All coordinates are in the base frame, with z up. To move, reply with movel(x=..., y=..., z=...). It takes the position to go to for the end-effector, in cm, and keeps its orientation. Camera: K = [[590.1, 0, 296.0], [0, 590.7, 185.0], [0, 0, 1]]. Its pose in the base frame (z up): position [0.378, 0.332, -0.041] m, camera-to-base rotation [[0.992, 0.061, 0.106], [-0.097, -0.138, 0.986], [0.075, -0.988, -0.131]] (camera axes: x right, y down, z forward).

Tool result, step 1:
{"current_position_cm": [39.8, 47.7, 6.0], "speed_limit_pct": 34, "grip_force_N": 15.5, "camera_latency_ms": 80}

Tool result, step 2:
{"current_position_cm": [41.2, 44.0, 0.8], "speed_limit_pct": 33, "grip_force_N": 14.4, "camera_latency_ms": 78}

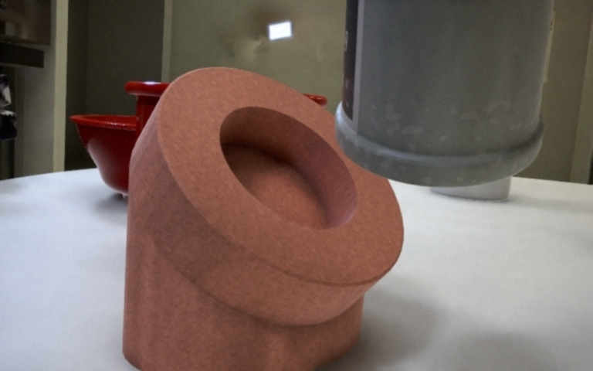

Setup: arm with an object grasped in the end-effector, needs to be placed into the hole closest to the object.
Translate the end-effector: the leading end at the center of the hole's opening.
movel(x=38.4, y=48.7, z=-0.5)

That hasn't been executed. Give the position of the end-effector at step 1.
[39.8, 47.7, 6.0]
